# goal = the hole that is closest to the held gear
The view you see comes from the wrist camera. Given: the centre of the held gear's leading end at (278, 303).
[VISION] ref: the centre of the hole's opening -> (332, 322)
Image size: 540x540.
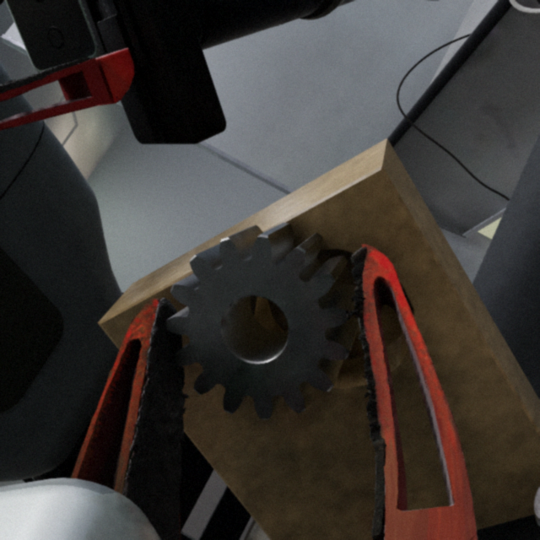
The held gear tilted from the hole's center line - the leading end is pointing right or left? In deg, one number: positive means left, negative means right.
-5
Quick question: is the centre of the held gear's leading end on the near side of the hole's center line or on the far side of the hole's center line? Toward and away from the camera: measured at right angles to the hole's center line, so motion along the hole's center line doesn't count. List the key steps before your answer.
Leading end at (278, 303), hole at (332, 322)
Gap along the axis ≈ 5.6 mm
Pushed straight in, it lands at (283, 293)
Its miss has a component of 12.0 px to the near side
Scale that way ≈ 3.22 px/mm
Offset = 12.0 / 3.22 = 3.7 mm
=> near side
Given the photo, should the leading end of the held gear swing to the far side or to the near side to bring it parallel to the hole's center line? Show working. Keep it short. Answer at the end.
Leading end at (278, 303)
20 mm back along its center line: (260, 323)
If it were straight, that would be at (262, 345)
The difference has a component of 18.2 px to the near side
At about 3.61 px/mm, that's 18.2 / 3.61 = 5.0 mm
Its back end leans asin(5.0 / 20) = 14° that way, so its leading end points to the far side
=> near side
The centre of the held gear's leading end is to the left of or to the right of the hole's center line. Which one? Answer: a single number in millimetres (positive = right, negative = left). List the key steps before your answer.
Leading end at (278, 303), hole at (332, 322)
Gap along the axis ≈ 5.6 mm
Pushed straight in, it lands at (283, 293)
Its miss has a component of 56.0 px left
Scale that way ≈ 3.75 px/mm
Offset = 56.0 / 3.75 = 14.9 mm
=> -14.9
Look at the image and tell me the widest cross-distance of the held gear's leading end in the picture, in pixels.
164
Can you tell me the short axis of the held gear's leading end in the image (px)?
154
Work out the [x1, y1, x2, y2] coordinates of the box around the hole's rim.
[255, 249, 414, 388]
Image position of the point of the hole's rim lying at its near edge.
(356, 253)
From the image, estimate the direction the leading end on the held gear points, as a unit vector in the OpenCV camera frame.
[0.23, -0.18, 0.96]
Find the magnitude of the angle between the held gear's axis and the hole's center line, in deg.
16
